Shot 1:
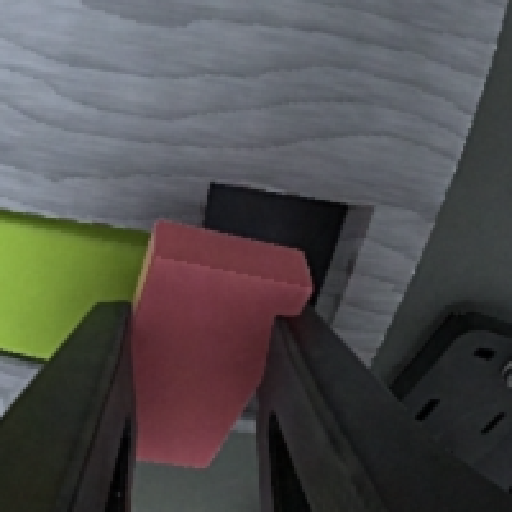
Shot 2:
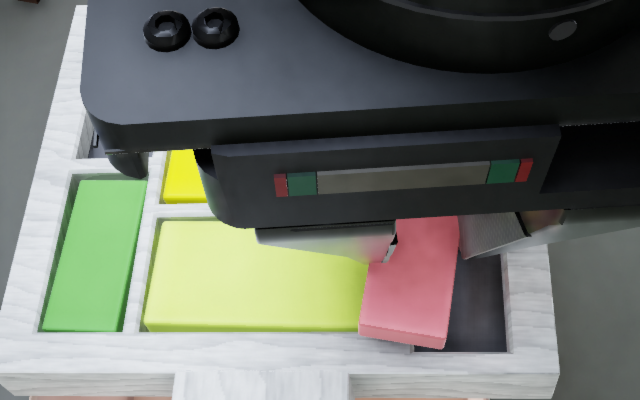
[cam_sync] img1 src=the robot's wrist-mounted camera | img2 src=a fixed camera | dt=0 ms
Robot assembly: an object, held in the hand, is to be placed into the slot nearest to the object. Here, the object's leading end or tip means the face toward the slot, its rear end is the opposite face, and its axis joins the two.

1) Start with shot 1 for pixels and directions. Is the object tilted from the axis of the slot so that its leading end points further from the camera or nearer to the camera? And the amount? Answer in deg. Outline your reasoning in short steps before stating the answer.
If it were straight, the object would be seen about 46° from end-on
It's seen about 48° from end-on
Its rear end leans 48 - 46 = 2° further from the camera, so its leading end points nearer to the camera
Final answer: nearer, 2 degrees

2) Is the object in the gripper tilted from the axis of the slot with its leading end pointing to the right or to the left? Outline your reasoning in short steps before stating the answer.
Leading end at [186, 349]
10 mm back along its center line: [186, 404]
If it were straight, that would be at [180, 402]
The difference has a component of 6.4 px to the right
At about 7.57 px/mm, that's 6.4 / 7.57 = 0.8 mm
Its rear end leans asin(0.8 / 10) = 5° that way, so its leading end points to the left
Final answer: left

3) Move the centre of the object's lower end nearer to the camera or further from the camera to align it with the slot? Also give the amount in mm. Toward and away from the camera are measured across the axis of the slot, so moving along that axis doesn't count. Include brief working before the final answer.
Shot 1: leading end at [186, 349], slot at [256, 326]
Shot 2: leading end at [413, 256], slot at [457, 260]
Let g be the gap along the axis, d the offset away from shot 1's camera, and s the offset to the right in shot 1
s ≈ -10.4 mm
In shot 1 it looks 3.0 mm out along the axis: 0.68 g + 0.73 d + 0.07 s = 3.0
In shot 2 it looks 0.4 mm out along the axis: 0.46 g - 0.87 d + 0.18 s = 0.4
Solving: g = 5.3 mm, d = 0.2 mm
Final answer: nearer, 0.2 mm

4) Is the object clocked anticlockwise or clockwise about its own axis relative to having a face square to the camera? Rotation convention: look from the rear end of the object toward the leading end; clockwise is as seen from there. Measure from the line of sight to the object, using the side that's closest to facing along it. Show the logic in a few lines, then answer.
Across its leading end, its midline runs from [121, 337] to [247, 359]
Square to the camera, that would run from [120, 348] to [251, 347]
So it's rolled about 16° clockwise
Final answer: clockwise

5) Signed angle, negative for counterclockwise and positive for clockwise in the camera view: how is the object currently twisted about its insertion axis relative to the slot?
8°

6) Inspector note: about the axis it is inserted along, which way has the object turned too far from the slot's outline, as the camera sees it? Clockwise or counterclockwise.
clockwise

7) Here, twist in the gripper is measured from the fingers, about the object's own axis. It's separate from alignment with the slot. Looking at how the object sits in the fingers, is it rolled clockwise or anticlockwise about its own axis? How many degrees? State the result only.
clockwise, 14 degrees
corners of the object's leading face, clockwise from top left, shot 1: [156, 215], [305, 248], [206, 434], [99, 417]
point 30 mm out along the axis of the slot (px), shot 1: [261, 502]
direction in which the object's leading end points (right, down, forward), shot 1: [-0.02, -0.56, 0.83]
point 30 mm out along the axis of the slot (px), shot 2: [460, 193]
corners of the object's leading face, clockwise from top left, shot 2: [387, 171], [465, 183], [443, 351], [357, 336]
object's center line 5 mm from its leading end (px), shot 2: [415, 246]
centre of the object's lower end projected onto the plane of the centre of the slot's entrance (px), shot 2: [414, 266]
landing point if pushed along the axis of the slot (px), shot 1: [188, 324]
